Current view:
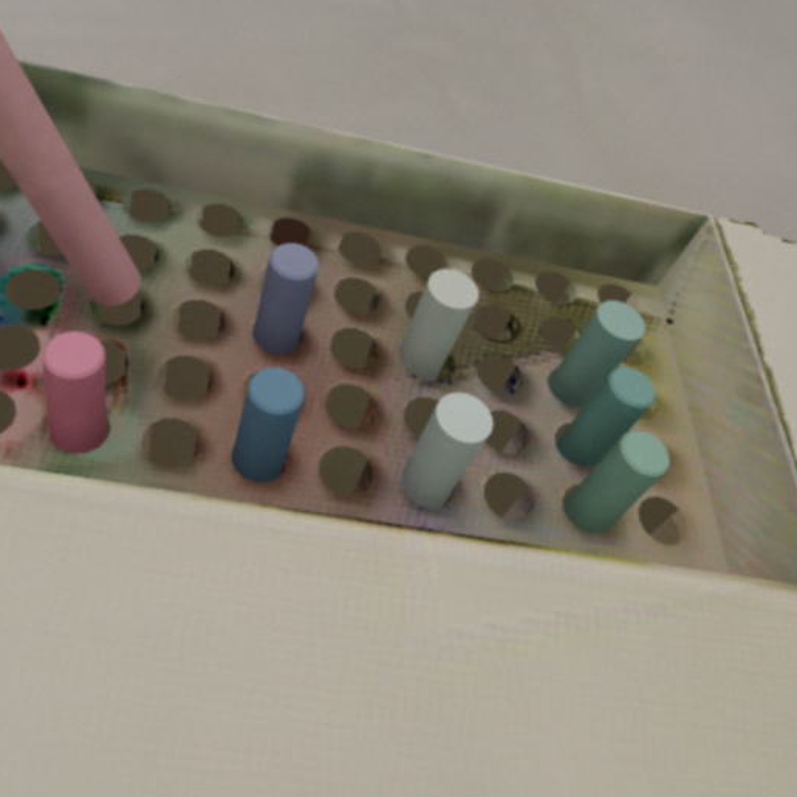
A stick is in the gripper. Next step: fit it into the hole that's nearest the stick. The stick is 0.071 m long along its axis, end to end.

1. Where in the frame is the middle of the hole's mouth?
(117, 304)
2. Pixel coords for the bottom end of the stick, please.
(115, 285)
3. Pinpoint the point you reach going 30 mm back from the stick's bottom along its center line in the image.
(34, 152)
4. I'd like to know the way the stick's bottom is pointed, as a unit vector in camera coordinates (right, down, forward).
[0.11, 0.54, 0.84]
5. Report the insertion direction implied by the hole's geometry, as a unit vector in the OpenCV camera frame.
[-0.24, 0.61, 0.75]
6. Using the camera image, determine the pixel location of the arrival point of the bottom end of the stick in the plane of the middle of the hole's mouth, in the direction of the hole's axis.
(115, 303)
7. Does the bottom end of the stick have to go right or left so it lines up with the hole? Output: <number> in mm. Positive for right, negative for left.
+0.3
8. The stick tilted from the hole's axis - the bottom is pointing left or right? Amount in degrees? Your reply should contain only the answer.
Right, 21 degrees
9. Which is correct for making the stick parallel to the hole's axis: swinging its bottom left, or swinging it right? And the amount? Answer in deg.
Left, 21 degrees
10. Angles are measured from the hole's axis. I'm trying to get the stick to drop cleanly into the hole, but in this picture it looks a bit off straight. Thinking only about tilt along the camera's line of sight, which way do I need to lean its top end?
Away from the camera
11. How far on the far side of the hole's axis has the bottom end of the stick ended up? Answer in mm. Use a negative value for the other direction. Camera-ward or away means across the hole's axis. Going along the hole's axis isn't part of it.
+0.2
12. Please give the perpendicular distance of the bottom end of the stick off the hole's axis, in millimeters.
0.4 mm
